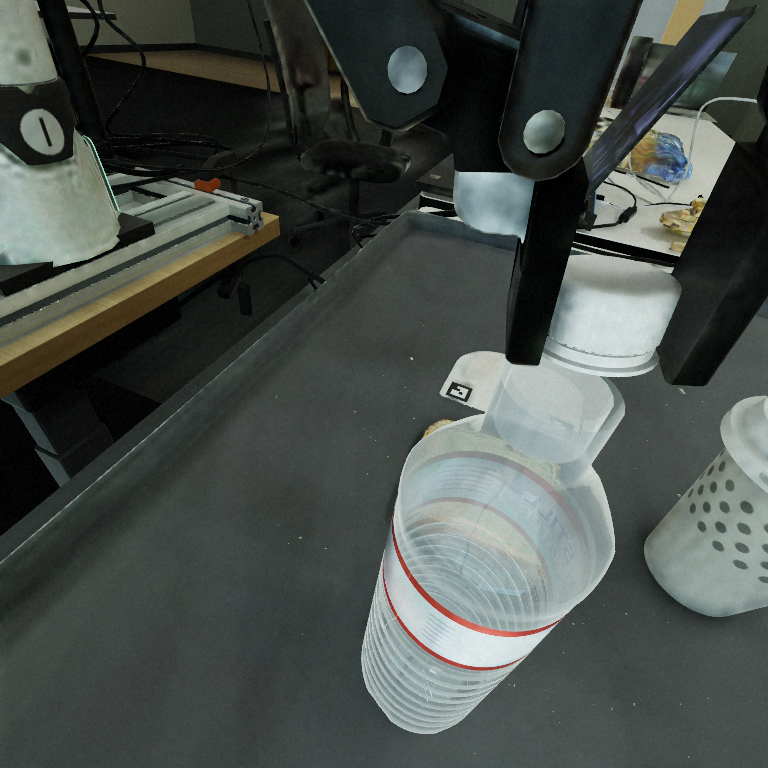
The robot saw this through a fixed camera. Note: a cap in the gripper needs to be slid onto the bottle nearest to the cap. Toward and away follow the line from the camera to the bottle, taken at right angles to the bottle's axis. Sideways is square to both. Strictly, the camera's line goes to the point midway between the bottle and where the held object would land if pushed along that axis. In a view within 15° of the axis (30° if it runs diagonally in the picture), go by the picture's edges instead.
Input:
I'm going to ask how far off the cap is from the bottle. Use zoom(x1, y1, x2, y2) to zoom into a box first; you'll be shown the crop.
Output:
zoom(470, 220, 730, 480)
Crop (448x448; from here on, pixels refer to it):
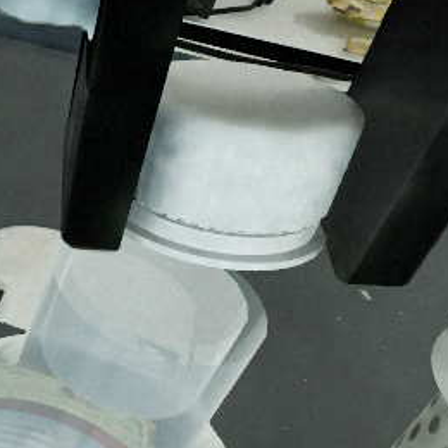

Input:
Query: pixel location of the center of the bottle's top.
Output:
(157, 281)

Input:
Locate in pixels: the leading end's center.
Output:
(204, 215)

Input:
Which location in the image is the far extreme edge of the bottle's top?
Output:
(178, 239)

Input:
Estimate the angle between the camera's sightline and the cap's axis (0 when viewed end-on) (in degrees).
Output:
64.1 degrees

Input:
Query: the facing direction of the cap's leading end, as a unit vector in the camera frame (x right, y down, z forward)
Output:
[-0.01, 0.82, 0.57]

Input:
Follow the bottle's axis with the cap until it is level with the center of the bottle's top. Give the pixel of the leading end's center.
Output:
(186, 249)

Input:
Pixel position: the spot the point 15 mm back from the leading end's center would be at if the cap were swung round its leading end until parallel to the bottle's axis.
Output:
(257, 110)

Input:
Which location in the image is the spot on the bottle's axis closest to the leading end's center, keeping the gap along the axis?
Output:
(174, 246)

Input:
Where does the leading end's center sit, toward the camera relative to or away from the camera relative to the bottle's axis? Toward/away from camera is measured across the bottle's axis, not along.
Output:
Away

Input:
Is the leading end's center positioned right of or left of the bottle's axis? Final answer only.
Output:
Right

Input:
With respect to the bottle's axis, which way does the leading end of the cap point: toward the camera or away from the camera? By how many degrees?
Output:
Toward, 3.1 degrees

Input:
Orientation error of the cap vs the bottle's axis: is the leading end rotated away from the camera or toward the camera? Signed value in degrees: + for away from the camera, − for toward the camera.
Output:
-3.1

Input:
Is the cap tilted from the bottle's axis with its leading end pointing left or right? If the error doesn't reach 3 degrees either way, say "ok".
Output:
Right

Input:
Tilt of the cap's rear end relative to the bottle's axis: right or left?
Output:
Left

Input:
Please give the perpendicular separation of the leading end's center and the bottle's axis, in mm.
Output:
9.6 mm
